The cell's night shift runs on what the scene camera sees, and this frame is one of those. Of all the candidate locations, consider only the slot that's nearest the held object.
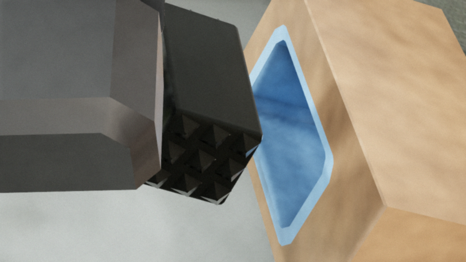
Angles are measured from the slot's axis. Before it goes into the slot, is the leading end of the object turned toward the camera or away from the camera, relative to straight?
toward
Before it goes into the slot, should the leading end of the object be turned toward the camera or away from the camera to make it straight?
away
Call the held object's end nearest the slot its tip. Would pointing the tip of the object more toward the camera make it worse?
Yes
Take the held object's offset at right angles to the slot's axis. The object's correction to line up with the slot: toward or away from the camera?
Toward
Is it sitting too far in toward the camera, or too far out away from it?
Too far out away from it
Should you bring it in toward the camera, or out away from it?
In toward the camera
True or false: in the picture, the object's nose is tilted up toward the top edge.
False
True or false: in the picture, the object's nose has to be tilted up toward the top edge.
True
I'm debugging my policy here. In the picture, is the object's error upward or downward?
Upward
